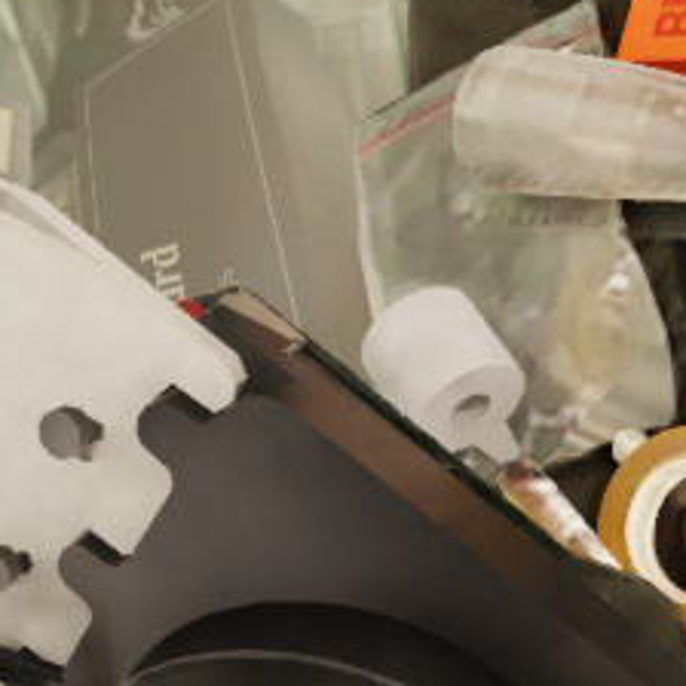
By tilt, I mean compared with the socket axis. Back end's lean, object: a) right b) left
a

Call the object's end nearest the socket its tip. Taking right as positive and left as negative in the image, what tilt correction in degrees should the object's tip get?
4°

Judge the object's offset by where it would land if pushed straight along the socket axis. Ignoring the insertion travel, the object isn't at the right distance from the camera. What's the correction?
Move it farther from the camera.

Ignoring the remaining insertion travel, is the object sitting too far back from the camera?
No.
